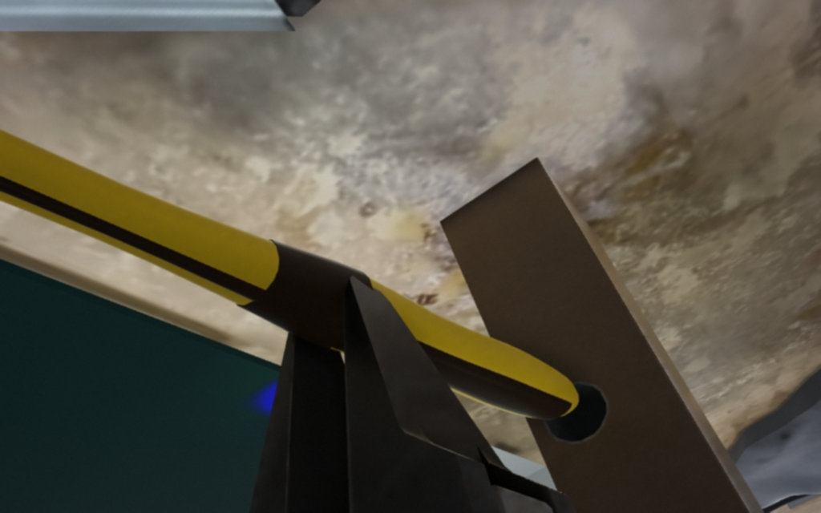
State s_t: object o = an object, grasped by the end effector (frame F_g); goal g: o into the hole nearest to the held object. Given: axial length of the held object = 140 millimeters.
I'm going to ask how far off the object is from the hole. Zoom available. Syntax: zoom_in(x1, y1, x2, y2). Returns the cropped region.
zoom_in(480, 303, 690, 513)
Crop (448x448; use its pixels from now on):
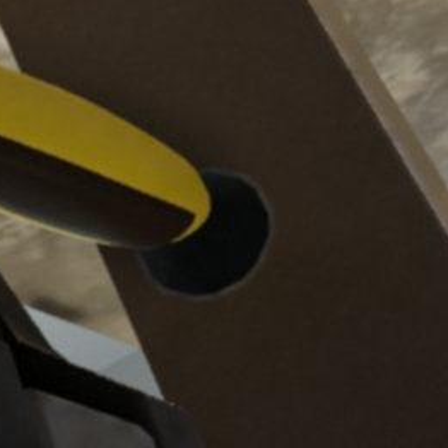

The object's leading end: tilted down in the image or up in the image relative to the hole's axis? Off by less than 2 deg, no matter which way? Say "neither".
neither

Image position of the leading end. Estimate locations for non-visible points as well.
(186, 216)

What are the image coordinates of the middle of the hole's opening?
(203, 233)

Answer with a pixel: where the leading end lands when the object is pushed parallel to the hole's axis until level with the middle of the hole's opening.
(206, 230)

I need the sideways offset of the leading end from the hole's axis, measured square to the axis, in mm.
0.4 mm
